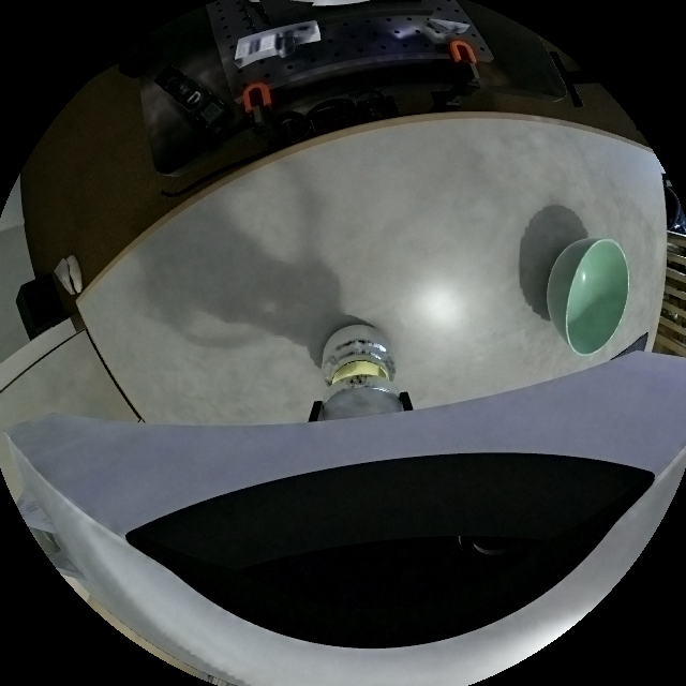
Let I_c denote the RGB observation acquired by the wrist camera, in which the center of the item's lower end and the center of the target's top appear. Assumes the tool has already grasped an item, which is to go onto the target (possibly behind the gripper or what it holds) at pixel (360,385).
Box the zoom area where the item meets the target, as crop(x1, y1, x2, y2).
crop(250, 270, 440, 460)
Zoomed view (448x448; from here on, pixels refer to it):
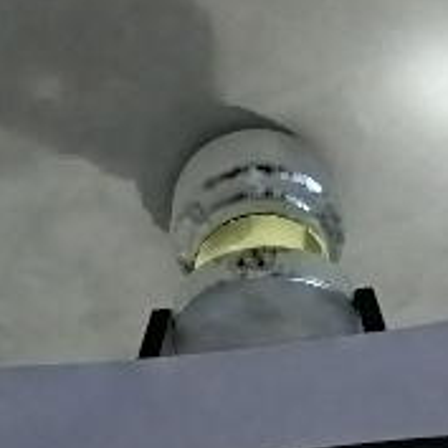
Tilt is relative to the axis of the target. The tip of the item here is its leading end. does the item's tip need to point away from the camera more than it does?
yes
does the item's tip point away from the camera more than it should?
no
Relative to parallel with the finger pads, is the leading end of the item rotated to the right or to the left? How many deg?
Left, 1°
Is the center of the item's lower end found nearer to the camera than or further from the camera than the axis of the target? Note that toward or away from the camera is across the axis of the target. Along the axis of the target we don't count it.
Nearer
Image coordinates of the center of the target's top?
[261, 273]
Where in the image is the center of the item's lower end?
[265, 310]
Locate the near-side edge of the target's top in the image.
[256, 213]
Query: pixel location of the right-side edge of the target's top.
[330, 266]
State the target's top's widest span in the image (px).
137 px
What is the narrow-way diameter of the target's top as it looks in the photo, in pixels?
110 px
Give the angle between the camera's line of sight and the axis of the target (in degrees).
36°
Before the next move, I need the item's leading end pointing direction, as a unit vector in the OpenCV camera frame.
[0.01, -0.61, 0.79]
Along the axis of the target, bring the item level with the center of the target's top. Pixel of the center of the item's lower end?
[259, 244]
